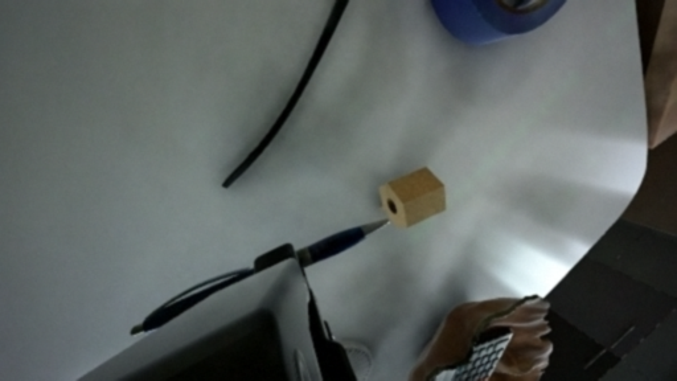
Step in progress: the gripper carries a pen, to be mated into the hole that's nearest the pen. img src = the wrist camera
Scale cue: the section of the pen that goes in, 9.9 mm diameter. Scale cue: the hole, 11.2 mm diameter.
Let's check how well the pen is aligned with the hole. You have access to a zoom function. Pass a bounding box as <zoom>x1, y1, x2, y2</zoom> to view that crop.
<zoom>320, 140, 460, 280</zoom>
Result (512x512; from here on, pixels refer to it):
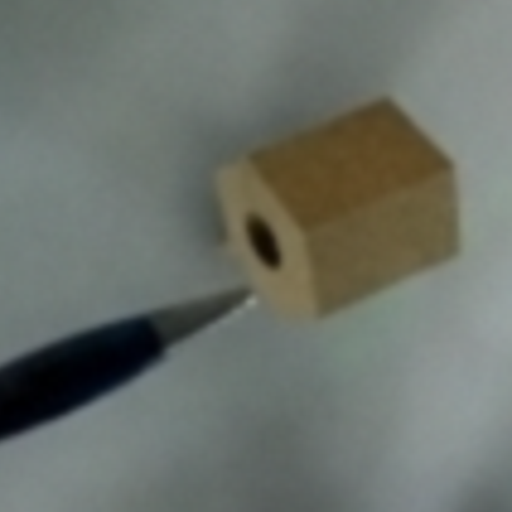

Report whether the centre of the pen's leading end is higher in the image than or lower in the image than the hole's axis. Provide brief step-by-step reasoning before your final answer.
Leading end at (250, 294), hole at (262, 240)
Gap along the axis ≈ 7.1 mm
Pushed straight in, it lands at (286, 278)
Its miss has a component of 44.0 px down in the image
Scale that way ≈ 5.85 px/mm
Offset = 44.0 / 5.85 = 7.5 mm
Answer: Lower

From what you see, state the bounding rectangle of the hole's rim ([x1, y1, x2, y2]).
[245, 211, 280, 270]

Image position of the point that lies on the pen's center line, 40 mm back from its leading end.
(32, 385)

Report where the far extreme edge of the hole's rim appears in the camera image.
(252, 246)

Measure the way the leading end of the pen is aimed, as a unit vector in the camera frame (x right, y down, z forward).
[0.92, -0.34, 0.20]
